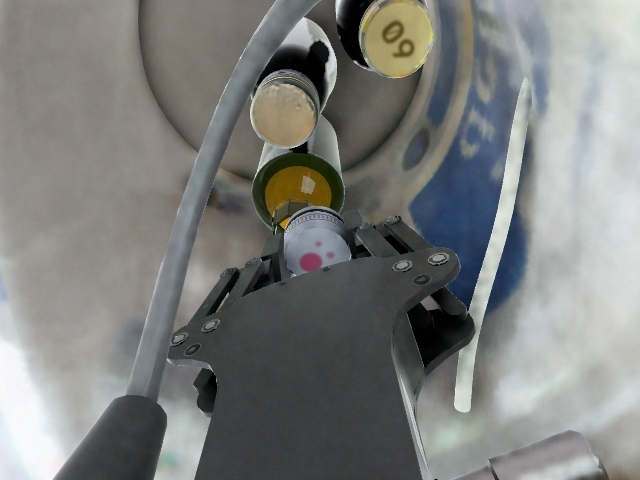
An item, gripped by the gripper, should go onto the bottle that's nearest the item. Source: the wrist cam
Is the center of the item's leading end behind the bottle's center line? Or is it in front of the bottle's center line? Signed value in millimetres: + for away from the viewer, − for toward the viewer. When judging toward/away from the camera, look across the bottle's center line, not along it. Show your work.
Leading end at (316, 234), bottle at (295, 235)
Gap along the axis ≈ 4.0 mm
Pushed straight on, it lands at (316, 229)
Its miss has a component of 6.7 px toward the viewer
Scale that way ≈ 1.78 px/mm
Offset = 6.7 / 1.78 = 3.8 mm
Final answer: -3.8
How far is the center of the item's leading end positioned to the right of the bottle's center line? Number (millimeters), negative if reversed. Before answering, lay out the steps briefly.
Leading end at (316, 234), bottle at (295, 235)
Gap along the axis ≈ 4.0 mm
Pushed straight on, it lands at (316, 229)
Its miss has a component of 20.1 px to the right
Scale that way ≈ 2.15 px/mm
Offset = 20.1 / 2.15 = 9.3 mm
Final answer: 9.3
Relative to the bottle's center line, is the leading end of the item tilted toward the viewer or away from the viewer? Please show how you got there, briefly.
Leading end at (316, 234)
10 mm back along its center line: (317, 245)
If it were straight, that would be at (316, 247)
The difference has a component of 1.7 px toward the viewer
At about 1.86 px/mm, that's 1.7 / 1.86 = 0.9 mm
Its back end leans asin(0.9 / 10) = 5° that way, so its leading end points away from the viewer
Final answer: Away
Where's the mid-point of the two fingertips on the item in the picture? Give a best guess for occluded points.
(316, 237)
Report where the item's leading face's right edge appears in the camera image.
(348, 235)
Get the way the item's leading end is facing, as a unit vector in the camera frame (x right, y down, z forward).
[-0.04, -0.49, 0.87]
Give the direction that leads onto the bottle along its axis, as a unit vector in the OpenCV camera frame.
[0.00, -0.57, 0.82]
